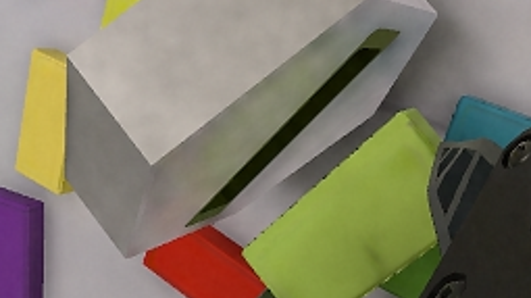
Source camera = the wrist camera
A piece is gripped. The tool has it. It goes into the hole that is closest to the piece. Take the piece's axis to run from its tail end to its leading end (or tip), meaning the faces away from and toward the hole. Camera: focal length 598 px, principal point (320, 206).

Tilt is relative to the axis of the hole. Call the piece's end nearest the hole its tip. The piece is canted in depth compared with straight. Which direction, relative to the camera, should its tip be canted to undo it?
Away from the camera
